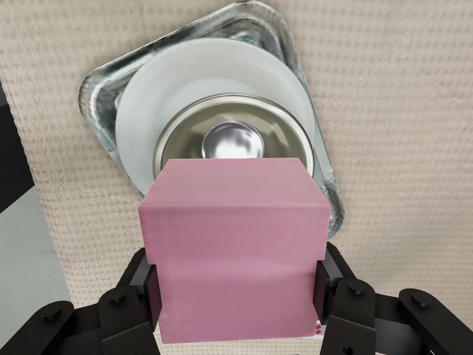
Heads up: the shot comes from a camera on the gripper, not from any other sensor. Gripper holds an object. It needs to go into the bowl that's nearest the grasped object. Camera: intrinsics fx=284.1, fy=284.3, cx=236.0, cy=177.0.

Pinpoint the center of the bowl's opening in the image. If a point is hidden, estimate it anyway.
[234, 175]

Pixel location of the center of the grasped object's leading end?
[235, 213]

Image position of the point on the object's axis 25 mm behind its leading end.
[236, 237]

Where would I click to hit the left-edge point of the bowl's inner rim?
[160, 178]

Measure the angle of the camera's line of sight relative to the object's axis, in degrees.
29.6

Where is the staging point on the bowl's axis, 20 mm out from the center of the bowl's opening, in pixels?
[234, 187]

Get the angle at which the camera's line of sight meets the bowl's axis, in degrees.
27.8

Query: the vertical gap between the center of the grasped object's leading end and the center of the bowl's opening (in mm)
74.0

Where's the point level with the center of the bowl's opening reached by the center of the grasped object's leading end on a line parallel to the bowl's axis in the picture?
[233, 161]

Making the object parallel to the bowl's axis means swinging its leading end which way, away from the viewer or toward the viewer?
Toward

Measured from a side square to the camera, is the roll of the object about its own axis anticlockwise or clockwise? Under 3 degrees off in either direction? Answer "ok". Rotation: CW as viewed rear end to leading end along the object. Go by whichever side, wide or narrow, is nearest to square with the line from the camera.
ok

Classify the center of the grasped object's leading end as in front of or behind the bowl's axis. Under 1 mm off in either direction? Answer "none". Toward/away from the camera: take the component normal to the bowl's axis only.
In front

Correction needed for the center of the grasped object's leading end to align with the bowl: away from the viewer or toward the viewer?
Away
